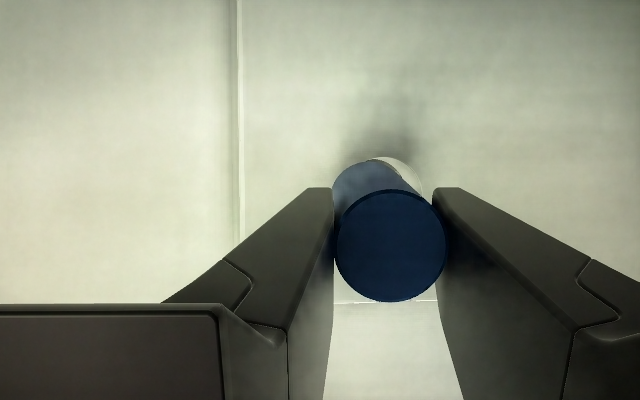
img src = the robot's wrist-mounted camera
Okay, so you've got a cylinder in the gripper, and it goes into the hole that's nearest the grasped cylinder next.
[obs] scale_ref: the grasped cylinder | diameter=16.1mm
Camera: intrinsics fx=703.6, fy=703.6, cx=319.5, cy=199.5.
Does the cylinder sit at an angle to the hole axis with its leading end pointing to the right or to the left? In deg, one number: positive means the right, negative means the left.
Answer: 7.1

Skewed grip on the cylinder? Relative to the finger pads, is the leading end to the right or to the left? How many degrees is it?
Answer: 0.0°

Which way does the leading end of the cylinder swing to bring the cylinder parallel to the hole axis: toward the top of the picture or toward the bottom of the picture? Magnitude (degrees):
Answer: 5.8° down

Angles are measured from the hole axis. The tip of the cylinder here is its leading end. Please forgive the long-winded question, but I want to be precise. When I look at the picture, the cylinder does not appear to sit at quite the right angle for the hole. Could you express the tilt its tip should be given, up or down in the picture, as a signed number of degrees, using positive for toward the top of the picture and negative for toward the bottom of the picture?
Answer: -5.8°

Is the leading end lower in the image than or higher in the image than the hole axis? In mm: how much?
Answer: 0.7 mm lower

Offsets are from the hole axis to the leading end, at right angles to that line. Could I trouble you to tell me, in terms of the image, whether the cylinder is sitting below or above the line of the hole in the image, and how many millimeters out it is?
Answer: Below, 0.7 mm

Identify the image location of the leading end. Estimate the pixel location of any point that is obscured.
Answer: [368, 200]

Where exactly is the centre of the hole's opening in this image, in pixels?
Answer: [383, 195]

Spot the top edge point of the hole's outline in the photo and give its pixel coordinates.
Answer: [383, 156]

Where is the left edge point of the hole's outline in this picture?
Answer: [345, 196]

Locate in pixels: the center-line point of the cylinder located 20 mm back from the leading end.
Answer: [375, 214]

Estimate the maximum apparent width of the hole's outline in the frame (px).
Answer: 78

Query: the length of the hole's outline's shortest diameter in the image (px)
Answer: 74

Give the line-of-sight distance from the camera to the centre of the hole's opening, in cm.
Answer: 15.3 cm

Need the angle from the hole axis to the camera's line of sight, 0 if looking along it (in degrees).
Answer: 12.2

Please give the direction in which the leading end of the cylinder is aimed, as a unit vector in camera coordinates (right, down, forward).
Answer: [0.00, -0.13, 0.99]

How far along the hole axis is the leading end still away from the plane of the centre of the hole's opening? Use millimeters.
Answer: Hard to tell from nearly end-on: roughly 0 to 10 mm. A look from the side would help.

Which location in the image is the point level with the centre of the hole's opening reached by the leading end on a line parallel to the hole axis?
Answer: [362, 199]

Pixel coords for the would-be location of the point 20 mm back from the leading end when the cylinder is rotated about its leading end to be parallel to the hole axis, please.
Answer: [389, 203]
